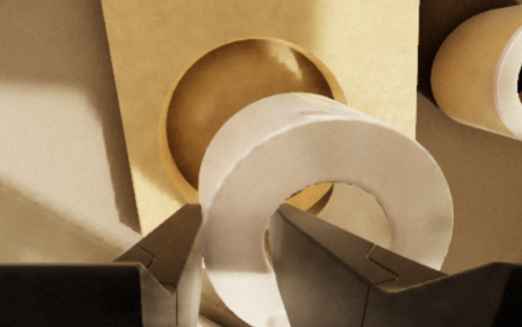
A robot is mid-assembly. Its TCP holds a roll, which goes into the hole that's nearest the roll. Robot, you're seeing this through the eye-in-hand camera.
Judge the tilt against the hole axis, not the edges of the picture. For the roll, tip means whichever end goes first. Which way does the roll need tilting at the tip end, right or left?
Right
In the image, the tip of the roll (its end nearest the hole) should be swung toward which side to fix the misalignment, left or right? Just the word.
right
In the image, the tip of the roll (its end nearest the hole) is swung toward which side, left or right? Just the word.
left
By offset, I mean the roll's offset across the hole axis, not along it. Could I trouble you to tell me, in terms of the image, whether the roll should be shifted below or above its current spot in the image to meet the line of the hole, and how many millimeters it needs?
Above, 14.1 mm
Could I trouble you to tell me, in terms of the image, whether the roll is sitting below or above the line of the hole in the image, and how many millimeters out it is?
Below, 14.1 mm
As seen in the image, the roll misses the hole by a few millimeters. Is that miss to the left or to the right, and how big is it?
To the right, 12.6 mm
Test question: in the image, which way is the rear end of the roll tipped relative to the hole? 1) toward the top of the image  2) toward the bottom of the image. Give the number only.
2
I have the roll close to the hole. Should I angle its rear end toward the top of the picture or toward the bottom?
Top
